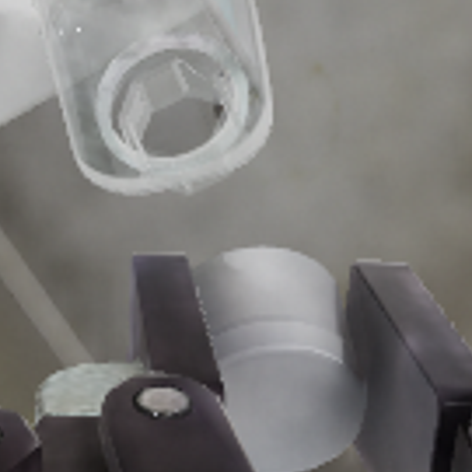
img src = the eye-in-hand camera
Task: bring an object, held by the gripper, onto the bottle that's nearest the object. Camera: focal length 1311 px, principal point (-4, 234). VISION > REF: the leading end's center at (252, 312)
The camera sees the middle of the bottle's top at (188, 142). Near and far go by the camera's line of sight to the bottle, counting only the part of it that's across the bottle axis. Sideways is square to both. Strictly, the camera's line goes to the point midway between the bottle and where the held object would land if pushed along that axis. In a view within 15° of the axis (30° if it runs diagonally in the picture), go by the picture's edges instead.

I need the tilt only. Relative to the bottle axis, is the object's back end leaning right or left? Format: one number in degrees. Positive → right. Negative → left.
-8
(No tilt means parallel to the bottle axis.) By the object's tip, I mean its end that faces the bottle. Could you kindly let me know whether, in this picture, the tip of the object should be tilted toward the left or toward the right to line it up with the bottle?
The tip should be tilted toward the left.
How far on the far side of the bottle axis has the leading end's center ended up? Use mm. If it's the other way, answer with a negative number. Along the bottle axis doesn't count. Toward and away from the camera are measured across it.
9.5
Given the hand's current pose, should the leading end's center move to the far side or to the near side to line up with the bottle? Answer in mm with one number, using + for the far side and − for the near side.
-9.5
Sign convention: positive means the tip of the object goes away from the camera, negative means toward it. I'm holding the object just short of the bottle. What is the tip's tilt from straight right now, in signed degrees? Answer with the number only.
-7
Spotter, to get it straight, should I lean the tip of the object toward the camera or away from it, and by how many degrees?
Away from the camera, 7°
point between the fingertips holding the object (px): (257, 322)
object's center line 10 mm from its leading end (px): (262, 366)
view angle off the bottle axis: 29°
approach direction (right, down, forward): [-0.06, -0.50, 0.86]
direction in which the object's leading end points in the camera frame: [0.02, -0.63, 0.77]
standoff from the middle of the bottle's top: 32.7 mm
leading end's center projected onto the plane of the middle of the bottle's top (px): (202, 194)
